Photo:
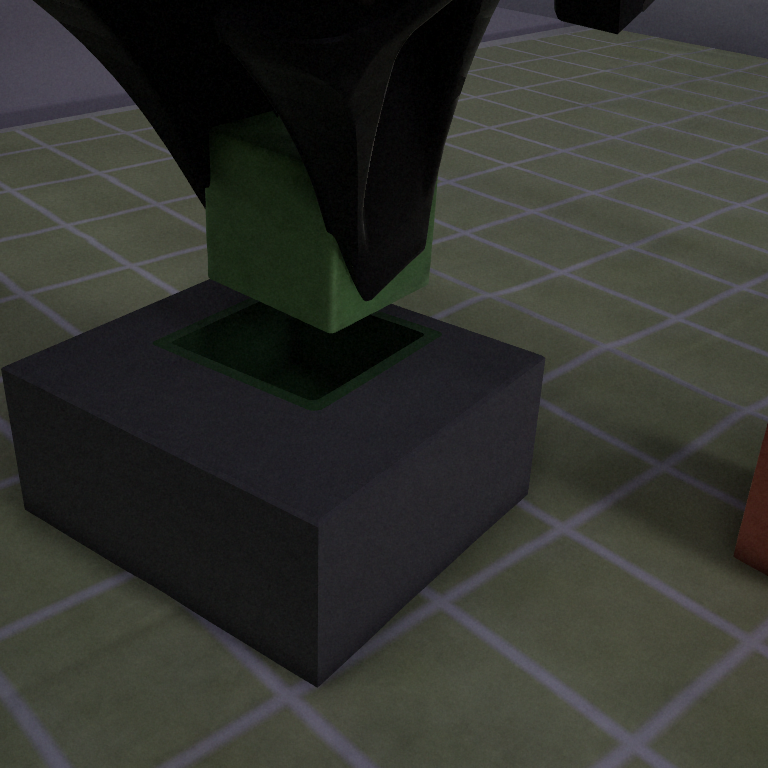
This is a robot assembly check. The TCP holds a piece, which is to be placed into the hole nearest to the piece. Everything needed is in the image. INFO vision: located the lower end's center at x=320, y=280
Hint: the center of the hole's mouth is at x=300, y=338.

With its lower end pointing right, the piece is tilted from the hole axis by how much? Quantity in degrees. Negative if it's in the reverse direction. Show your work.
Lower end at x=320, y=280
10 mm back along its center line: x=322, y=238
If it were straight, that would be at x=320, y=237
The difference has a component of 2.3 px right
At about 4.65 px/mm, that's 2.3 / 4.65 = 0.5 mm
Its back end leans asin(0.5 / 10) = 3° that way, so its lower end points left
Final answer: -3

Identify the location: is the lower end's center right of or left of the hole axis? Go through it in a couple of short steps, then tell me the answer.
Lower end at x=320, y=280, hole at x=300, y=338
Gap along the axis ≈ 12.0 mm
Pushed straight in, it lands at x=319, y=328
Its miss has a component of 19.4 px right
Scale that way ≈ 4.48 px/mm
Offset = 19.4 / 4.48 = 4.3 mm
Final answer: right

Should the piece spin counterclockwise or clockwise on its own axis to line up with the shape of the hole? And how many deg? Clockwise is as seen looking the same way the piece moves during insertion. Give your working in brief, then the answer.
Across its lower end, its midline runs from x=261, y=254 to x=383, y=307
Matched to the hole, that would run from x=260, y=254 to x=384, y=307
So it's rolled about 1° clockwise
Final answer: counterclockwise, 1°

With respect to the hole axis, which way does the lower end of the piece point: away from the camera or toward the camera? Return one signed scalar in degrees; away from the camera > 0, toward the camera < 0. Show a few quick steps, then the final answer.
If it were straight, the piece would be seen about 66° from end-on
It's seen about 64° from end-on
Its back end leans 66 - 64 = 2° toward the camera, so its lower end points away from the camera
Final answer: 2

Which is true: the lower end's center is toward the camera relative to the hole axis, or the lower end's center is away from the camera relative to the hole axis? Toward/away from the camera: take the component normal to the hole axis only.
away

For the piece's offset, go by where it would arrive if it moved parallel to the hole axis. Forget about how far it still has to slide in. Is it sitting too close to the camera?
No

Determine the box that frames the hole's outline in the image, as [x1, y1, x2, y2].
[170, 286, 426, 403]

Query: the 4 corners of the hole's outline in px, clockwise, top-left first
x=170, y=342, x=290, y=286, x=426, y=334, x=313, y=403

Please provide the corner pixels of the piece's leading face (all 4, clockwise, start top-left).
x=205, y=276, x=311, y=234, x=430, y=283, x=329, y=335

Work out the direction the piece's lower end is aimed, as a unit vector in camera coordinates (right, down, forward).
[-0.09, 0.85, 0.52]

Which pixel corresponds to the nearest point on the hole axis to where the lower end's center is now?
x=300, y=288

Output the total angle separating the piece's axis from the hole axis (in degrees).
4°
